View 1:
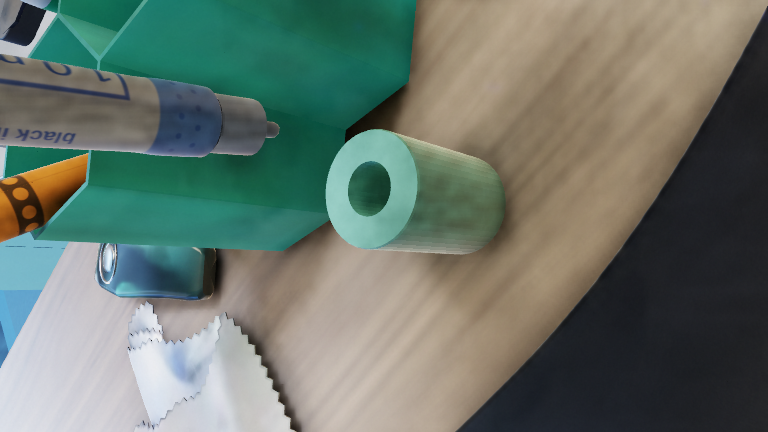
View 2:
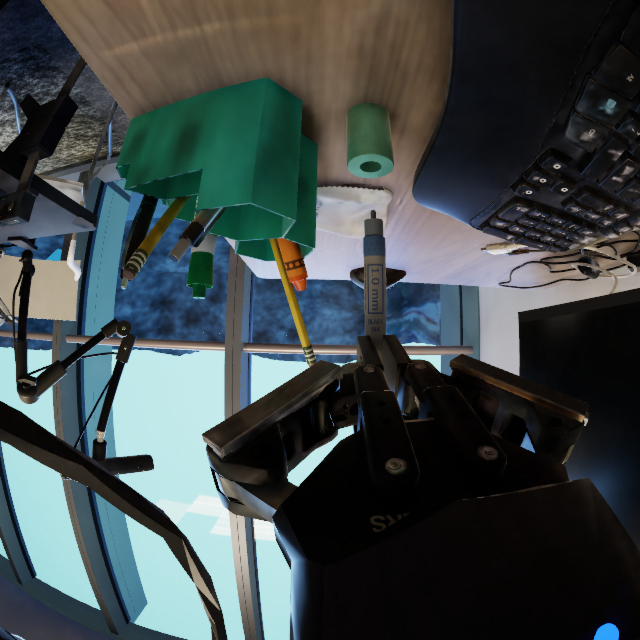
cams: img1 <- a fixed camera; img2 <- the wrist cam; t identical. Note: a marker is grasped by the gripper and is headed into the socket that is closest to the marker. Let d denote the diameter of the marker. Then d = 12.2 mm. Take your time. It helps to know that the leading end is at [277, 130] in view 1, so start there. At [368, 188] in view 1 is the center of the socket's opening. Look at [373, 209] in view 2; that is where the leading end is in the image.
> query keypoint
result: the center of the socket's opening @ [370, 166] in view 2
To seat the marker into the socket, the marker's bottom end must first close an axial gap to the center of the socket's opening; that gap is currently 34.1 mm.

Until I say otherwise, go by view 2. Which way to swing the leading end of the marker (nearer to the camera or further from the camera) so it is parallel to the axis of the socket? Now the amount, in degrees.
6 degrees further
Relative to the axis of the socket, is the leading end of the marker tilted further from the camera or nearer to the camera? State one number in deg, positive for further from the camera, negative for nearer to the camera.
-6
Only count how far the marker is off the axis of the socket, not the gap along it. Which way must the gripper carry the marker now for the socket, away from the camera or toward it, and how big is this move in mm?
Away from the camera, 8.9 mm.
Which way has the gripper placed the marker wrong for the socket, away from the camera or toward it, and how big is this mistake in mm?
Toward the camera, 8.9 mm.
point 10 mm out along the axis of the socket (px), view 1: [340, 183]
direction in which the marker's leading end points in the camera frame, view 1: [0.67, -0.02, 0.74]
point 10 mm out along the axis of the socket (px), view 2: [371, 180]
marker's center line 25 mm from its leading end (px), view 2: [374, 253]
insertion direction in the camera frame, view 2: [0.02, -1.00, 0.09]
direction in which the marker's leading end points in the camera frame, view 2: [0.00, -1.00, -0.02]
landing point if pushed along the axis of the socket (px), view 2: [370, 159]
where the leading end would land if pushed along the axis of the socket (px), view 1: [387, 157]
